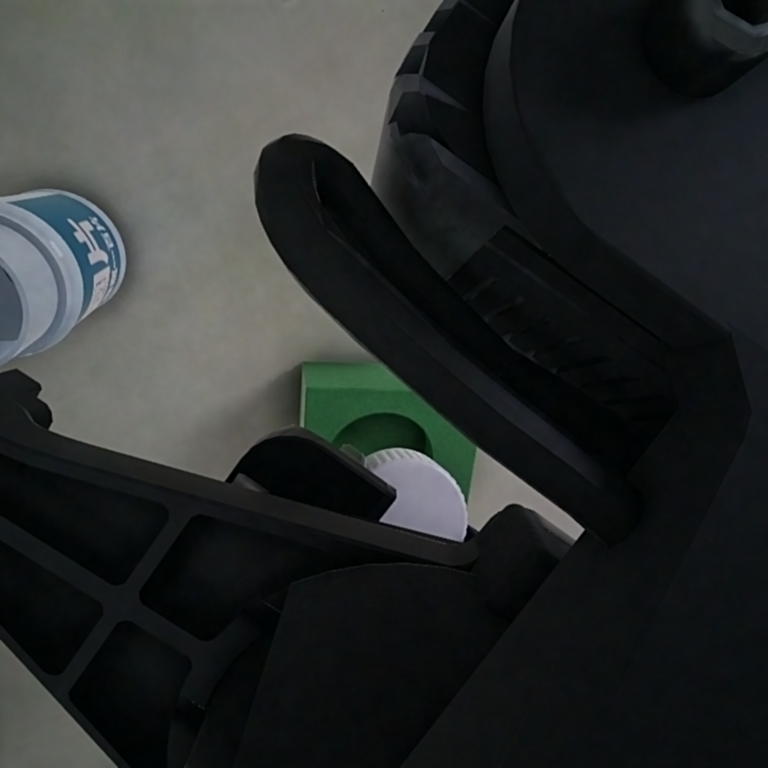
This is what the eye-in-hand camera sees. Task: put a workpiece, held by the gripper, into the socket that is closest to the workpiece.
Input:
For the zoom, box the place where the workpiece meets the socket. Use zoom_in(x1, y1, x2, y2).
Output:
zoom_in(260, 360, 480, 580)
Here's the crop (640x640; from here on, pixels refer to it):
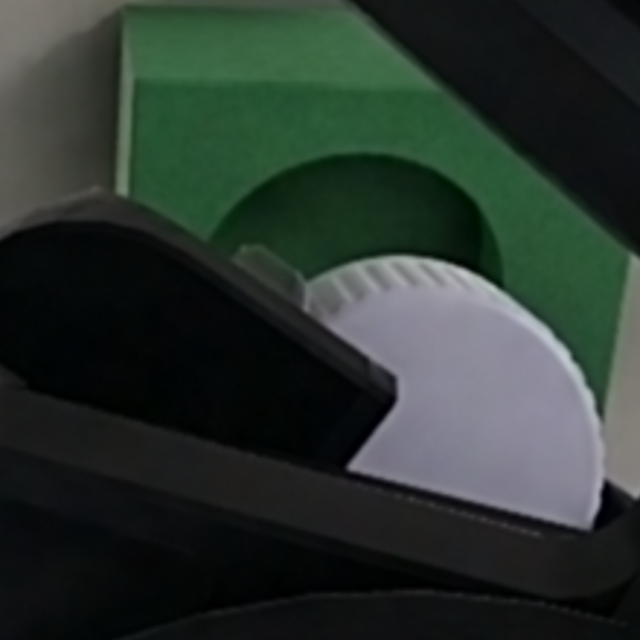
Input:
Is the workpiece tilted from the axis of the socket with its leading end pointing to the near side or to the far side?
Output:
Far side
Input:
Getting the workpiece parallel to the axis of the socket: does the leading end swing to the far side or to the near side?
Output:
Near side
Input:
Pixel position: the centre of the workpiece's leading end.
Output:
(393, 425)
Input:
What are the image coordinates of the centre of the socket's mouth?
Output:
(349, 297)
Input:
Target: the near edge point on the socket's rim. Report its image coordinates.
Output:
(304, 162)
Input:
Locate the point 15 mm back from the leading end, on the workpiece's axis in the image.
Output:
(418, 463)
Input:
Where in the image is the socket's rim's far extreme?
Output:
(391, 422)
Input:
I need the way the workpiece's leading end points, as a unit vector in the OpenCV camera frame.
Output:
[-0.14, -0.03, 0.99]
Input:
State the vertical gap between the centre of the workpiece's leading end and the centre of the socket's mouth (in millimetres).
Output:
26.7 mm
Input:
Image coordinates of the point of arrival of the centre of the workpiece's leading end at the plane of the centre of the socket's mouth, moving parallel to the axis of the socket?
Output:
(351, 300)
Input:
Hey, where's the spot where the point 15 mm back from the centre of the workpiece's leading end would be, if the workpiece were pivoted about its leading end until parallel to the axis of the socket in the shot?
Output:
(422, 513)
